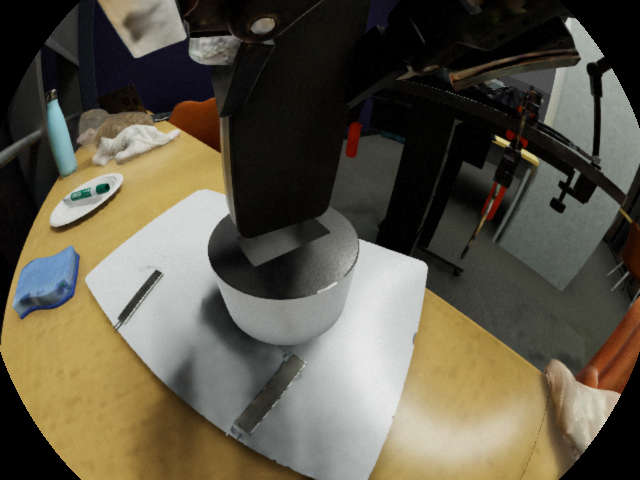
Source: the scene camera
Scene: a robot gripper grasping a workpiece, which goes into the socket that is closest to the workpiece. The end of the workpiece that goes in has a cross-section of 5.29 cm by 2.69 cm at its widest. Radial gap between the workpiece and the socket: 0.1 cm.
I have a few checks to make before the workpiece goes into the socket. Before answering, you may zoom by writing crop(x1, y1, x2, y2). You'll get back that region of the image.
crop(110, 0, 460, 350)
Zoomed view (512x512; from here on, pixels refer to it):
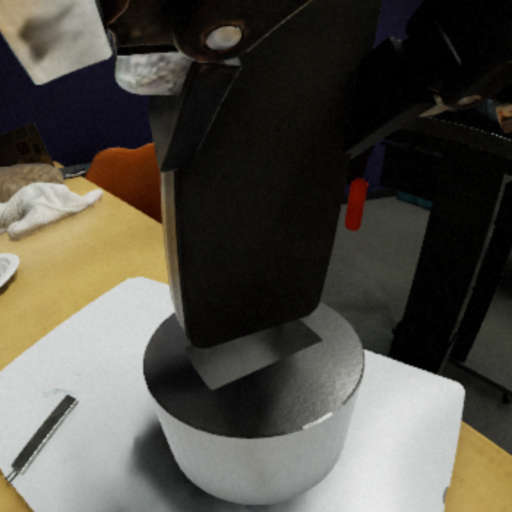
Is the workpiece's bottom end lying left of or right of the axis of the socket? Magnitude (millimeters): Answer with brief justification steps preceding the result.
Leading end at [244, 312], socket at [253, 344]
Gap along the axis ≈ 18.9 mm
Pushed straight in, it lands at [246, 350]
Its miss has a component of 7.4 px left
Scale that way ≈ 2.38 px/mm
Offset = 7.4 / 2.38 = 3.1 mm
Final answer: 3.1 mm left
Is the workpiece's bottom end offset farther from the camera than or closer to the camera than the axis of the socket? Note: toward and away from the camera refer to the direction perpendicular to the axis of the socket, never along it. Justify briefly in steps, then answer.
Leading end at [244, 312], socket at [253, 344]
Gap along the axis ≈ 18.9 mm
Pushed straight in, it lands at [246, 350]
Its miss has a component of 5.6 px closer to the camera
Scale that way ≈ 1.54 px/mm
Offset = 5.6 / 1.54 = 3.6 mm
Final answer: closer
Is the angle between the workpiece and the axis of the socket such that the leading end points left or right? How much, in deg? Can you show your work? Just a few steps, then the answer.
Leading end at [244, 312]
50 mm back along its center line: [251, 183]
If it were straight, that would be at [242, 180]
The difference has a component of 9.3 px right
At about 3.28 px/mm, that's 9.3 / 3.28 = 2.8 mm
Its top leans asin(2.8 / 50) = 3° that way, so its leading end points left
Final answer: 3 degrees left
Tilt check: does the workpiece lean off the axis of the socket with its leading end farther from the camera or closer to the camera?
farther
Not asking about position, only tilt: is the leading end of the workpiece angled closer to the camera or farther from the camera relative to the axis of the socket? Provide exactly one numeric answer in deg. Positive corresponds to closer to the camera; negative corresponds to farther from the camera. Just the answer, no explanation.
-4
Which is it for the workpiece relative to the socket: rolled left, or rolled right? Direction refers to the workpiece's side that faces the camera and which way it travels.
left
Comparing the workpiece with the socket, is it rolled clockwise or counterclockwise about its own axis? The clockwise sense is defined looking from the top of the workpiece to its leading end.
clockwise
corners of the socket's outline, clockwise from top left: [181, 348], [286, 308], [324, 339], [210, 391]
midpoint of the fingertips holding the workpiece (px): [256, 135]
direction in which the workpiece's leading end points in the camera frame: [-0.14, 0.71, 0.69]
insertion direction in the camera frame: [-0.08, 0.76, 0.65]
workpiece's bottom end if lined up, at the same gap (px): [252, 306]
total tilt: 5 degrees
